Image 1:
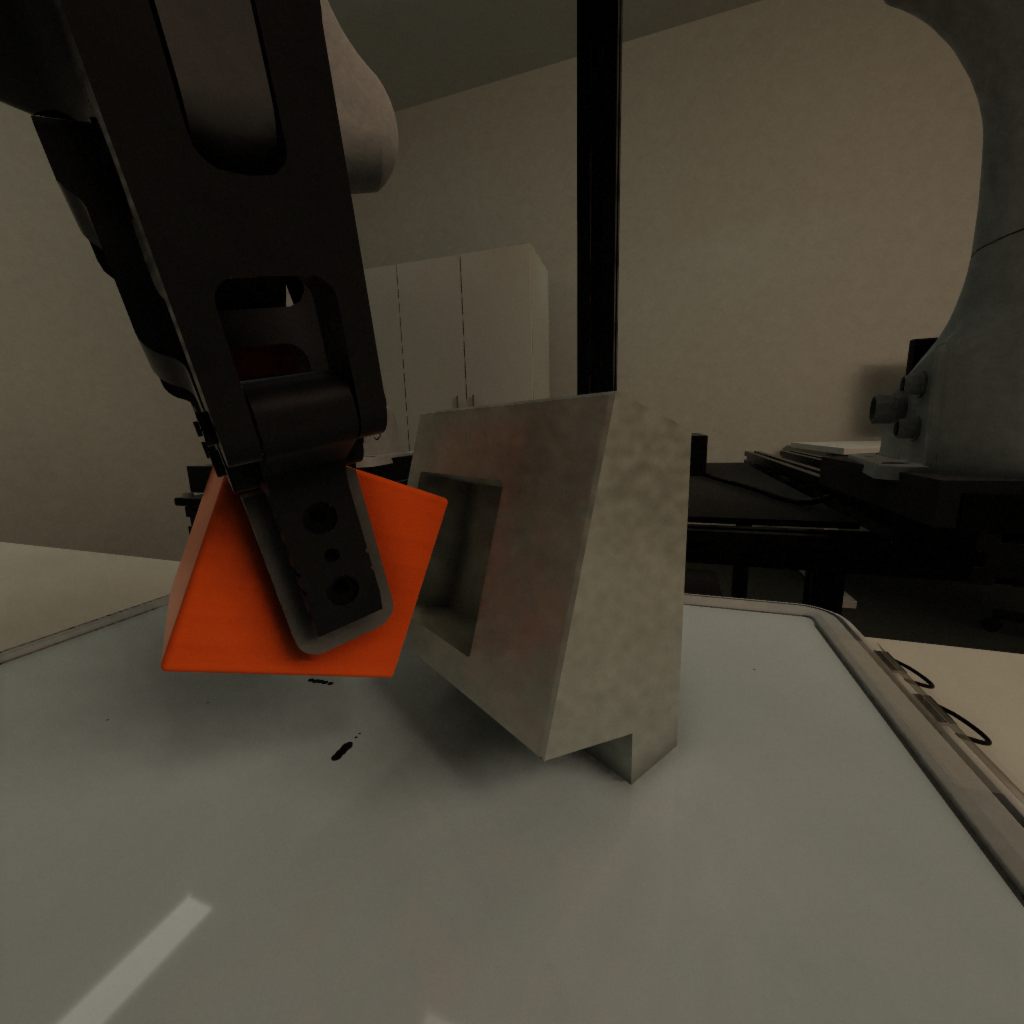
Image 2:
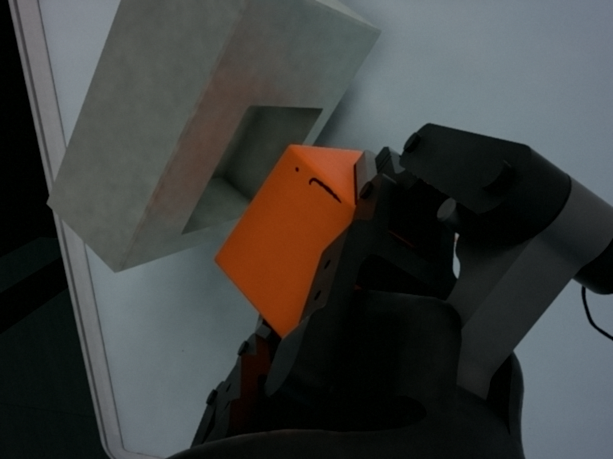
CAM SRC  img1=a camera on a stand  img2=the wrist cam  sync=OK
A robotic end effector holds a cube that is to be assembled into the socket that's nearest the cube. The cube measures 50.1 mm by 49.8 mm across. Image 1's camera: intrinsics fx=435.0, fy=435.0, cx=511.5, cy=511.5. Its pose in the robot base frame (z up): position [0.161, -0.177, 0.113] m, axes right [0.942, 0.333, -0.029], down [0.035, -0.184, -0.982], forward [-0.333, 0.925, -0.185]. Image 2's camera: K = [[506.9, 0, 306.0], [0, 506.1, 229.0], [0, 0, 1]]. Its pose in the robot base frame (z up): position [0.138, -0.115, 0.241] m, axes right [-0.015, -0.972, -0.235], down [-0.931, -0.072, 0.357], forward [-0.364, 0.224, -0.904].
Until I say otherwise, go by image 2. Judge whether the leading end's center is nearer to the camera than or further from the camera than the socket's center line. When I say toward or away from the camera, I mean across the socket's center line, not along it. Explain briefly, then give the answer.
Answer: Image 2: leading end at [290, 201], socket at [256, 167]
Image 1: leading end at [388, 565], socket at [441, 551]
Let g be the gap along the axis, d the offset away from image 2's camera, and s the offset downward in image 2
s ≈ 1.4 mm
In image 2 it looks 17.0 mm out along the axis: 0.92 g + 0.39 d = 17.0
In image 1 it looks 5.8 mm across the axis (down is positive): 0.84 d - 0.55 s = 5.8
Solving: g = 15.2 mm, d = 7.8 mm
Final answer: Further
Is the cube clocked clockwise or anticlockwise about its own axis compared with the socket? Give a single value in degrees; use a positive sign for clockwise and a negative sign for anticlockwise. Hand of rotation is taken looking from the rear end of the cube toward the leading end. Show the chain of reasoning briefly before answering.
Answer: Across its leading end, its midline runs from [255, 250] to [328, 146]
Matched to the socket, that would run from [257, 250] to [327, 146]
So it's rolled about 2° clockwise
Final answer: 2
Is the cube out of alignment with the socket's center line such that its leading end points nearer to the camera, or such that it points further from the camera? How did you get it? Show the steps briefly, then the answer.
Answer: If it were straight, the cube would be seen about 72° from end-on
It's seen about 67° from end-on
Its rear end leans 72 - 67 = 5° nearer to the camera, so its leading end points further from the camera
Final answer: Further
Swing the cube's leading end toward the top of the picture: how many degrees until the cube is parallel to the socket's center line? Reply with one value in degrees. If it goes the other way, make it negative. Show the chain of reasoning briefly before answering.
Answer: Leading end at [290, 201]
20 mm back along its center line: [327, 239]
If it were straight, that would be at [331, 236]
The difference has a component of 4.5 px toward the bottom of the picture
At about 2.85 px/mm, that's 4.5 / 2.85 = 1.6 mm
Its rear end leans asin(1.6 / 20) = 5° that way, so its leading end points toward the top of the picture
Final answer: -5
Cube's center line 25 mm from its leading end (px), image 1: [305, 549]
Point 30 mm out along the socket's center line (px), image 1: [350, 543]
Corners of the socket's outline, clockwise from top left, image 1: [420, 471], [503, 480], [469, 658], [394, 605]
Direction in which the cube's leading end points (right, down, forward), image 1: [0.75, 0.26, 0.61]
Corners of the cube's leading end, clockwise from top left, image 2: [288, 142], [360, 149], [291, 243], [211, 259]
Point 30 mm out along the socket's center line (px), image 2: [319, 220]
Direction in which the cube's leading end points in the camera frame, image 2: [-0.66, -0.67, 0.33]
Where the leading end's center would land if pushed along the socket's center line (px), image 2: [260, 176]
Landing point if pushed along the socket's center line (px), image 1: [431, 568]
